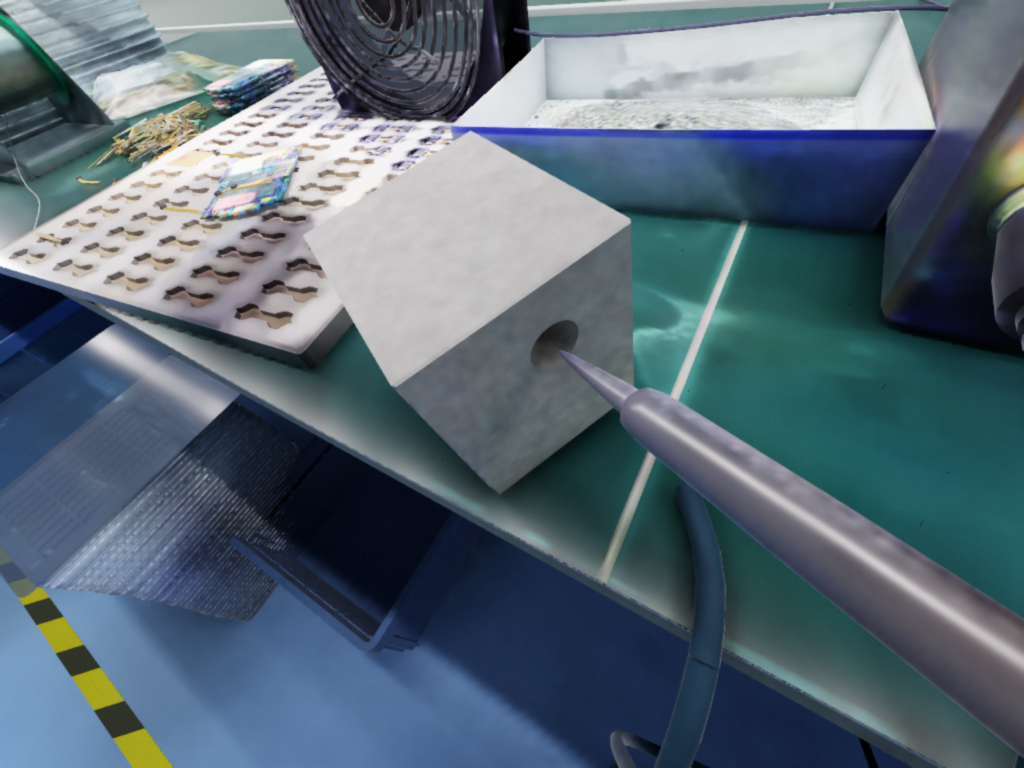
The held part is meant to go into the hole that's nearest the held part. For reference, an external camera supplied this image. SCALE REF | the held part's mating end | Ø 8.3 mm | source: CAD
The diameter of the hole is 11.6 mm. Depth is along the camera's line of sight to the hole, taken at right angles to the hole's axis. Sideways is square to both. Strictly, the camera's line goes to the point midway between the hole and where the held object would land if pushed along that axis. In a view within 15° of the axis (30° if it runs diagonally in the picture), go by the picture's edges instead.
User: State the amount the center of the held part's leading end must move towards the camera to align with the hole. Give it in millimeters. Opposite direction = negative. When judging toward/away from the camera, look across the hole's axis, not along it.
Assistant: +0.1
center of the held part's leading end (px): (558, 350)
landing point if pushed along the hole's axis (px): (554, 346)
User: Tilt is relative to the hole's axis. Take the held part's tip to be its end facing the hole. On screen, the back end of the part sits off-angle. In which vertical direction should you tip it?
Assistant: Down
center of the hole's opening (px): (554, 345)
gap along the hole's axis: 1.3 mm
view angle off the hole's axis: 55.7°
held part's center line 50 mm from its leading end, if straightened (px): (803, 584)
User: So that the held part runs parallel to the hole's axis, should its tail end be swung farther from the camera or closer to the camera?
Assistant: farther
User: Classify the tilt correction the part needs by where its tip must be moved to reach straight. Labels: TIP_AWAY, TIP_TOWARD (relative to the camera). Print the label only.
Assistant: TIP_TOWARD
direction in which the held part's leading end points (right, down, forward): [-0.46, -0.46, 0.76]
